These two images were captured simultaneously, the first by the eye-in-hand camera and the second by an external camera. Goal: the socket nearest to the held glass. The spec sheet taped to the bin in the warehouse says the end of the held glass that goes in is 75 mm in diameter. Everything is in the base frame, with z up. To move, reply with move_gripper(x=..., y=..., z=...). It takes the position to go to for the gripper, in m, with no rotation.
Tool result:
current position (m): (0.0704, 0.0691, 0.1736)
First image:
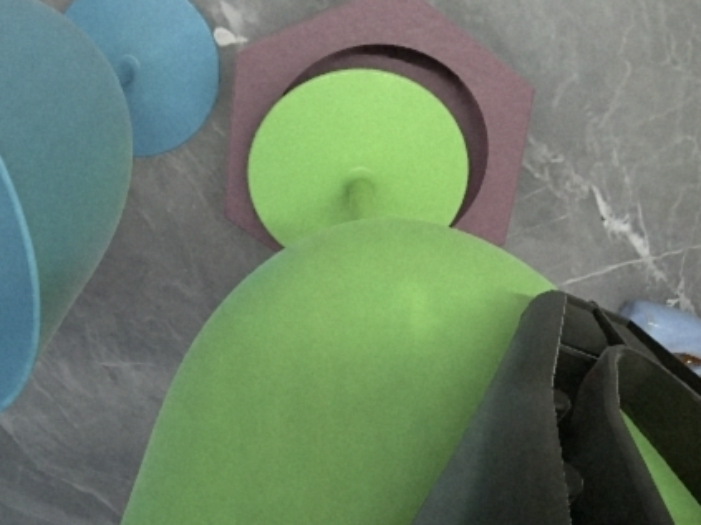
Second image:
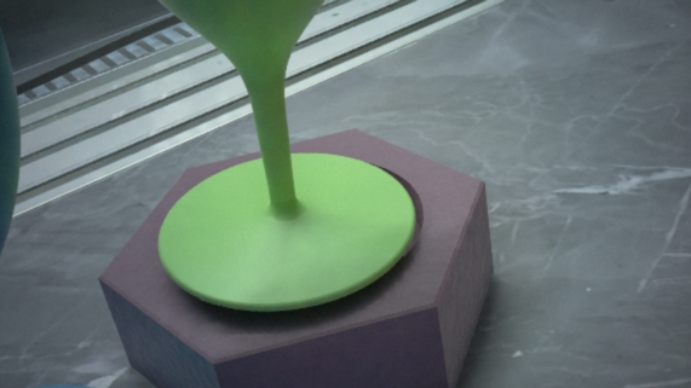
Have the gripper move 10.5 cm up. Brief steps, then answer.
Now at (0.0704, 0.0691, 0.1736)
Move by (0.0000, 0.0000, 0.1050)
x: 0.0704 + 0.0000 = 0.0704
y: 0.0691 + 0.0000 = 0.0691
z: 0.1736 + 0.1050 = 0.2786
Answer: move_gripper(x=0.0704, y=0.0691, z=0.2786)
